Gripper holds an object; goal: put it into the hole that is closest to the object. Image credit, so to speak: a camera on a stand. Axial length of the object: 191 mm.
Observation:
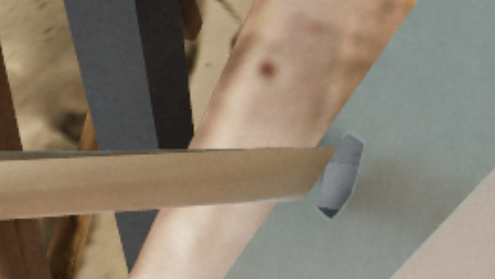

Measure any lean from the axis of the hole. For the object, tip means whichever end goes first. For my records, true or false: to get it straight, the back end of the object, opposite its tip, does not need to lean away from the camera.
False

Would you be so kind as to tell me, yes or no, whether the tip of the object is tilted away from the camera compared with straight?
Yes

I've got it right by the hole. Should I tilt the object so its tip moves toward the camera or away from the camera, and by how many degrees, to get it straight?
Tip toward the camera, 3°

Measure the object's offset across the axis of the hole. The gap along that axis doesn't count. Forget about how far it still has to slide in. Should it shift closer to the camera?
No

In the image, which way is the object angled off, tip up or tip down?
Tip up

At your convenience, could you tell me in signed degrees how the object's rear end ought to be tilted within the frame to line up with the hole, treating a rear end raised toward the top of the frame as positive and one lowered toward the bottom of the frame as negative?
+9°

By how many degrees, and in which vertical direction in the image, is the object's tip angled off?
9° up
